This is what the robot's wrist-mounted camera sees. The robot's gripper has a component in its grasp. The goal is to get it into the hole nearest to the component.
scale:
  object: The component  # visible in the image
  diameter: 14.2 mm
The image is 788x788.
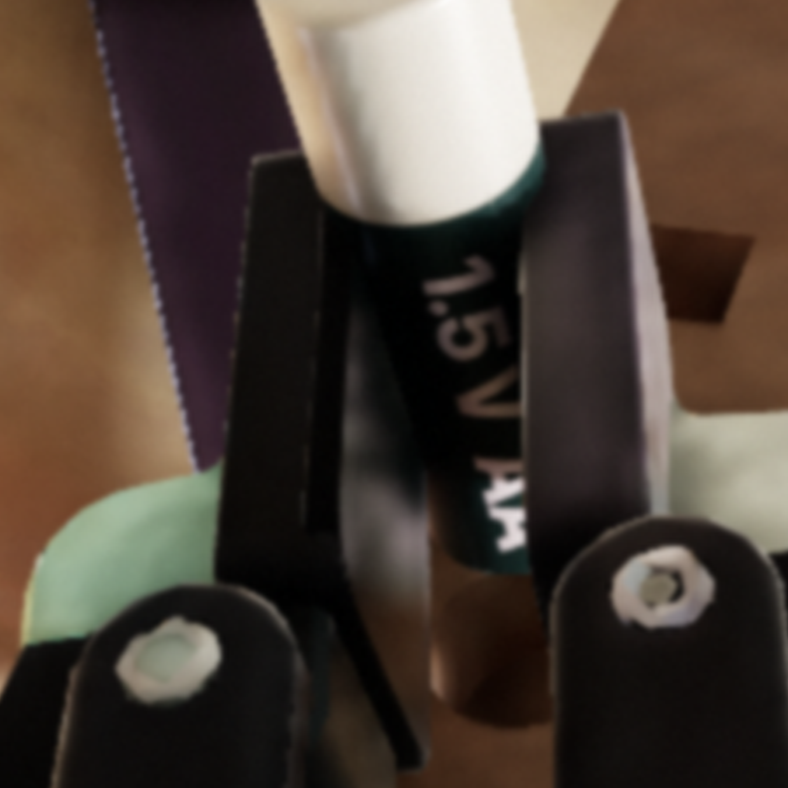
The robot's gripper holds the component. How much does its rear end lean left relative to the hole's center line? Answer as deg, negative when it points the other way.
-1
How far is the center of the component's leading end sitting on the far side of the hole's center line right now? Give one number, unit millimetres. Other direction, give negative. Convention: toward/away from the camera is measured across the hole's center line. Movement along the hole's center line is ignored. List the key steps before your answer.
Leading end at (524, 510), hole at (524, 643)
Gap along the axis ≈ 12.3 mm
Pushed straight in, it lands at (553, 610)
Its miss has a component of 22.3 px to the far side
Scale that way ≈ 10.22 px/mm
Offset = 22.3 / 10.22 = 2.2 mm
Answer: 2.2
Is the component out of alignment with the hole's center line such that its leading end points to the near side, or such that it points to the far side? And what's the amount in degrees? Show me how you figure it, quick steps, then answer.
If it were straight, the component would be seen about 41° from end-on
It's seen about 43° from end-on
Its rear end leans 43 - 41 = 2° to the far side, so its leading end points to the near side
Answer: Near side, 2°
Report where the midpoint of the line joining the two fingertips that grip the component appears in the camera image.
(467, 240)
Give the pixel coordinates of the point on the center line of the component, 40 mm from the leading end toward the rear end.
(404, 72)
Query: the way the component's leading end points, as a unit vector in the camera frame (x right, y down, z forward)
[0.15, 0.67, 0.73]
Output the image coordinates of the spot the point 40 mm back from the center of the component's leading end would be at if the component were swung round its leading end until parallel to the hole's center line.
(401, 87)
